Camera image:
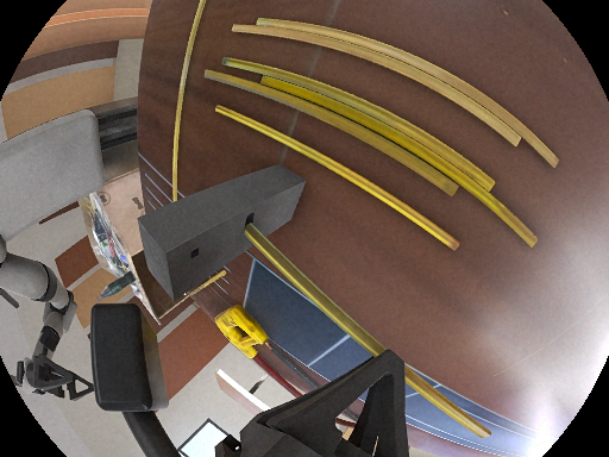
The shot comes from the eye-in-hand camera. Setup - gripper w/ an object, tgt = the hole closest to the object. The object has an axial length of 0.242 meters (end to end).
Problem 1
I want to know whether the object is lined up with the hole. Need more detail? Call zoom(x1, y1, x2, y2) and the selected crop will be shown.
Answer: zoom(210, 180, 330, 300)
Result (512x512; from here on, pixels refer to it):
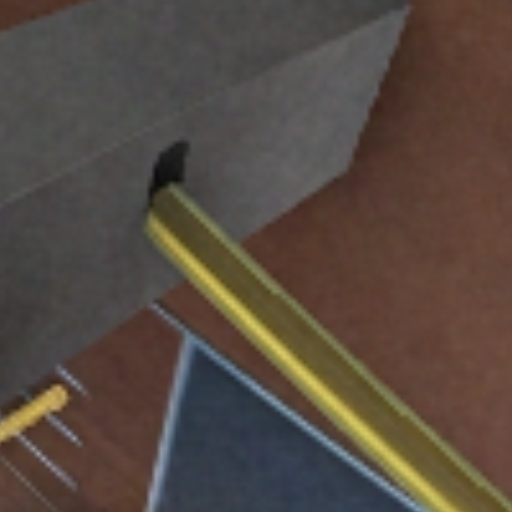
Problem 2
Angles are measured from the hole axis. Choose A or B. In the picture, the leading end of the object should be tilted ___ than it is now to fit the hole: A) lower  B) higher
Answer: A
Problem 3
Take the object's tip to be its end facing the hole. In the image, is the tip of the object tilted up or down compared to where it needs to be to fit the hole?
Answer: up
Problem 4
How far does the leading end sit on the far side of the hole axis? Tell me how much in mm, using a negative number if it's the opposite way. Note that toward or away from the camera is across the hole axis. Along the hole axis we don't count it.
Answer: 2.0
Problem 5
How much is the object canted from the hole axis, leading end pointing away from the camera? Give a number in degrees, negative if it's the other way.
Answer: 1
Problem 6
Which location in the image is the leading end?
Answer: (160,209)
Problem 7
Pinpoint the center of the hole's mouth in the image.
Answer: (167,177)
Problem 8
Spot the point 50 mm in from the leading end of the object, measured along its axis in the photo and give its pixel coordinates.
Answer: (400,445)
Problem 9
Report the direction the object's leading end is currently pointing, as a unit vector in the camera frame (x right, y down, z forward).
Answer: [-0.72, -0.64, 0.27]
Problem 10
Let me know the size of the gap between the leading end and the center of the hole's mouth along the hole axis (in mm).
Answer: 1.3 mm
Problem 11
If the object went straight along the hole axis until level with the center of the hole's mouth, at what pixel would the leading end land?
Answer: (154,204)
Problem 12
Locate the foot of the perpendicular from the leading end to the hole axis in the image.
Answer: (173,182)
